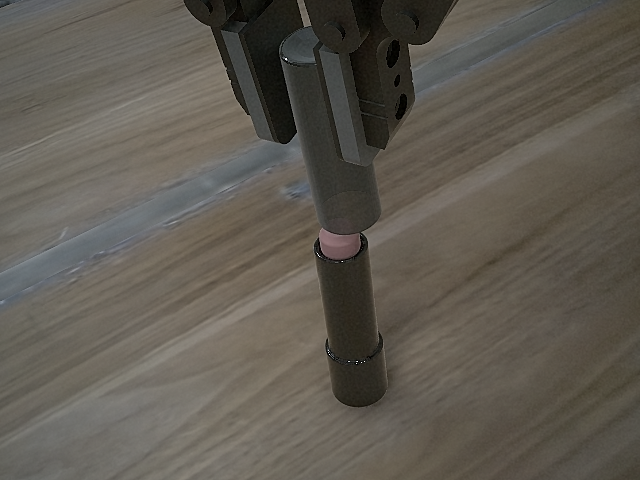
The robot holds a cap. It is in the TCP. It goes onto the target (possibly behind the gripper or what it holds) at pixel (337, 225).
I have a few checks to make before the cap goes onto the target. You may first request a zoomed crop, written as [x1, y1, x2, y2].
[270, 120, 410, 260]
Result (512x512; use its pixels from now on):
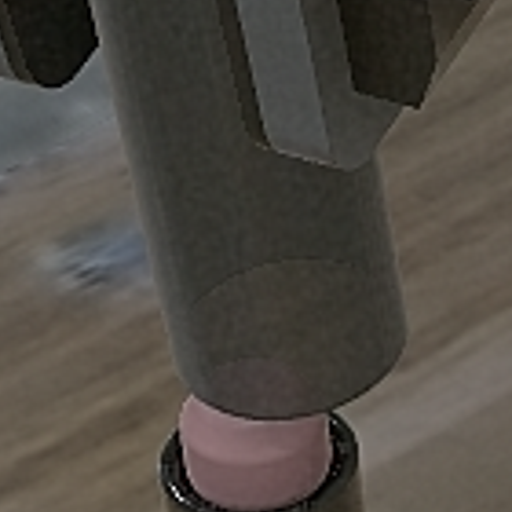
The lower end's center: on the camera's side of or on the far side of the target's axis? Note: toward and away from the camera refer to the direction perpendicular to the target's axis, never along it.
Far side
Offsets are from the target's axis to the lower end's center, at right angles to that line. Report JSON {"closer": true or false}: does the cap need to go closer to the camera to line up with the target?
{"closer": true}
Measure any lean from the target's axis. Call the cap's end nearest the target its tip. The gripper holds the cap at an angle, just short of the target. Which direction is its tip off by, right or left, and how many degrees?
Right, 3 degrees
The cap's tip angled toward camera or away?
away
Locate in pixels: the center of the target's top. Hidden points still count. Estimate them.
[248, 387]
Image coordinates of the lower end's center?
[289, 337]
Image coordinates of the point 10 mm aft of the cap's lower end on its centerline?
[270, 241]
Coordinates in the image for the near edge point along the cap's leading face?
[301, 419]
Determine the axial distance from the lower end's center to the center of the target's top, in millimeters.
2.7 mm
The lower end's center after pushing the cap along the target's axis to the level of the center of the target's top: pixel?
[293, 365]
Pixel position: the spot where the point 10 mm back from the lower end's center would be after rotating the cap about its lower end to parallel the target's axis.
[277, 234]
